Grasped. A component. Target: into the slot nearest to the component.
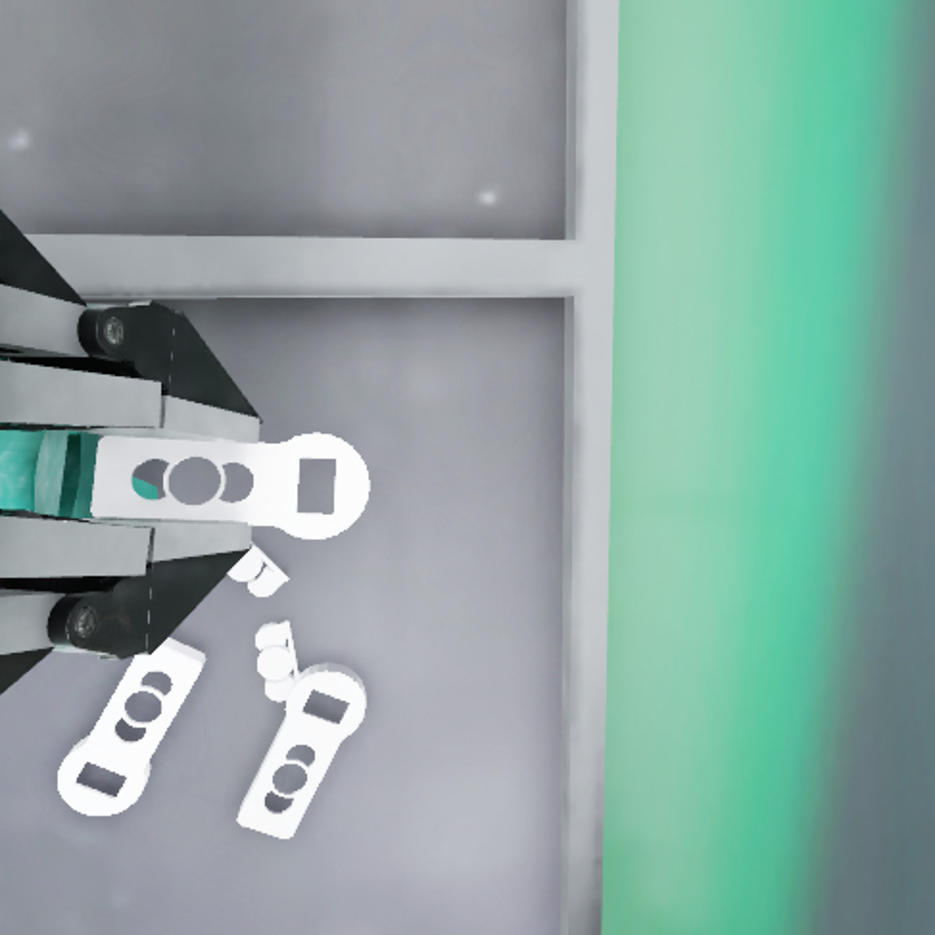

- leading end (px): (98, 478)
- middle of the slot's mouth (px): (71, 478)
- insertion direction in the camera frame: [-0.98, -0.06, -0.17]
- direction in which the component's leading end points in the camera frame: [-0.96, -0.06, -0.26]
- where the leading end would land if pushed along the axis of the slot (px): (83, 477)
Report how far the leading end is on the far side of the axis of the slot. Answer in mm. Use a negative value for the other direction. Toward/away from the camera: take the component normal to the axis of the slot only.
+6.2
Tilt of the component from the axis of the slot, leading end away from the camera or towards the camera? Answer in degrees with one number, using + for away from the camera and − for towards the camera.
-6
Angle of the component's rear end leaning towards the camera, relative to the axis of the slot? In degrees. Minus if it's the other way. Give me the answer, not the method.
-6
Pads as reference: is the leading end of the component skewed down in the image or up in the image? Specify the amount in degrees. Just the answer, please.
0°
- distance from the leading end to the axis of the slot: 6.2 mm
